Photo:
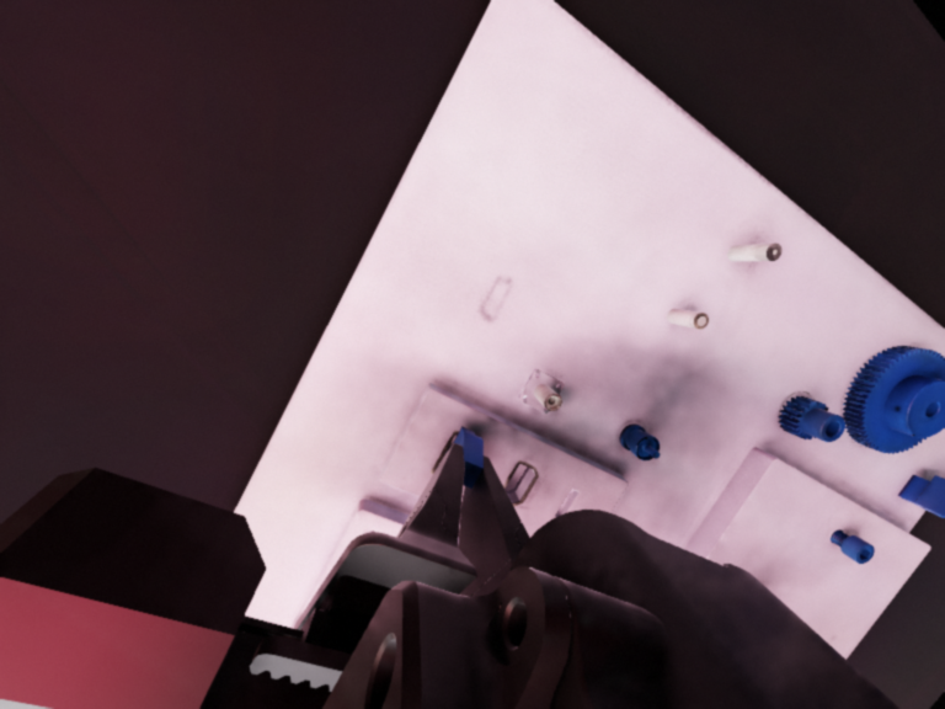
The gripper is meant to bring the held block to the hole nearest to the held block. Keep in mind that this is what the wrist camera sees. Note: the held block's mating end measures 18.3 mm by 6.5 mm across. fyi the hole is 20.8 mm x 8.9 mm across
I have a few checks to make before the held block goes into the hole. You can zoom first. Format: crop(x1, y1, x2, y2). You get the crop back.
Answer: crop(370, 380, 500, 510)
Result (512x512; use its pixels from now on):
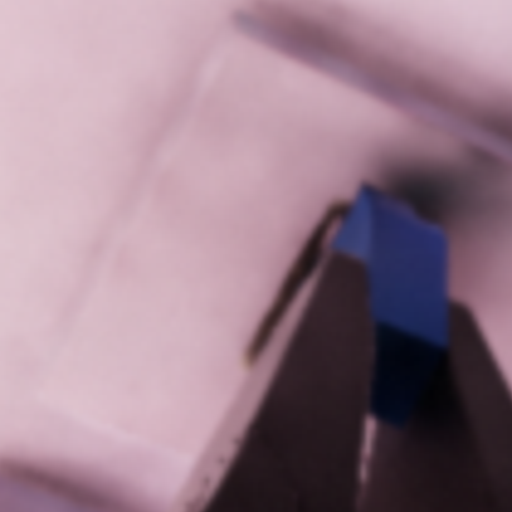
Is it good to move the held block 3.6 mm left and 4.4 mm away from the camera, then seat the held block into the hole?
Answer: Yes. It's already straight, so go ahead.
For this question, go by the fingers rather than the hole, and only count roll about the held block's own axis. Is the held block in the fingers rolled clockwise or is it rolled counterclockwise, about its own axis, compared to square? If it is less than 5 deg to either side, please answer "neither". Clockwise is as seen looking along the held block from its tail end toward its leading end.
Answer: neither
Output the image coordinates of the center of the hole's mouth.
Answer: (330, 299)
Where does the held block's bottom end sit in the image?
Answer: (350, 260)
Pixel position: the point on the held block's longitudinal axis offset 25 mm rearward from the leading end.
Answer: (385, 367)
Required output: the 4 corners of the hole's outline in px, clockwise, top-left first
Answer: (339, 209), (405, 239), (320, 387), (254, 359)
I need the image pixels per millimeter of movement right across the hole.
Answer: 8.6
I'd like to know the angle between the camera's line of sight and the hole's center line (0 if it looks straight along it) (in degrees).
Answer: 28 deg
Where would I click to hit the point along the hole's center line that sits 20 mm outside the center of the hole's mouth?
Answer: (353, 388)
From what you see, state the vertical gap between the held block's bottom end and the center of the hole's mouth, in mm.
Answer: 0.8 mm
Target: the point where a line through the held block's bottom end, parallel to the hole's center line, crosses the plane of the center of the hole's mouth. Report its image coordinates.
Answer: (350, 257)
